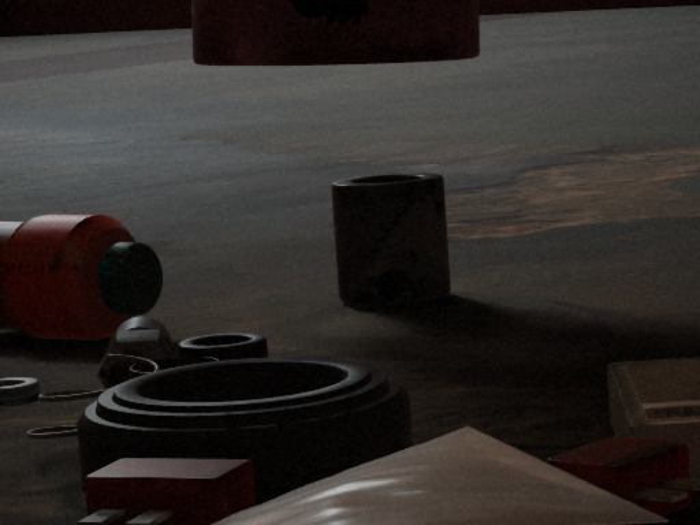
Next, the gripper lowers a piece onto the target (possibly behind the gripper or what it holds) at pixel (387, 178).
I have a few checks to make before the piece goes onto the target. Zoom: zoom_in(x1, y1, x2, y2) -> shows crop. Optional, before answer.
zoom_in(150, 0, 550, 400)
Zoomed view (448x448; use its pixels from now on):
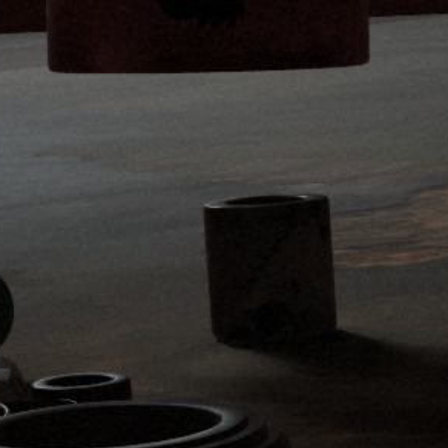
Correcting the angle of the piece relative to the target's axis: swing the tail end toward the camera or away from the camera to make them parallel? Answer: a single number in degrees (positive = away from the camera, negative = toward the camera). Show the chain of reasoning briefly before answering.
If it were straight, the piece would be seen about 87° from end-on
It's seen about 88° from end-on
Its tail end leans 88 - 87 = 1° away from the camera, so its lower end points toward the camera
So: -1
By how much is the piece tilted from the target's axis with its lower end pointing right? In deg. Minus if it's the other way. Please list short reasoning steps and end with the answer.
Lower end at (208, 67)
10 mm back along its center line: (207, 21)
If it were straight, that would be at (205, 22)
The difference has a component of 2.1 px right
At about 4.6 px/mm, that's 2.1 / 4.6 = 0.5 mm
Its tail end leans asin(0.5 / 10) = 3° that way, so its lower end points left
So: -3
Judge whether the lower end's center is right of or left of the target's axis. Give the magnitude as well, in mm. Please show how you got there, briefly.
Lower end at (208, 67), target at (265, 199)
Gap along the axis ≈ 29.7 mm
Pushed straight on, it lands at (218, 202)
Its miss has a component of 47.2 px left
Scale that way ≈ 4.56 px/mm
Offset = 47.2 / 4.56 = 10.4 mm
So: left, 10.4 mm
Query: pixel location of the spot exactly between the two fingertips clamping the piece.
(219, 13)
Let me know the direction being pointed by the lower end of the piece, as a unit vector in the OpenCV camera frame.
[0.02, 0.99, 0.11]
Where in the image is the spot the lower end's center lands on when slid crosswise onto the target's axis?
(256, 64)
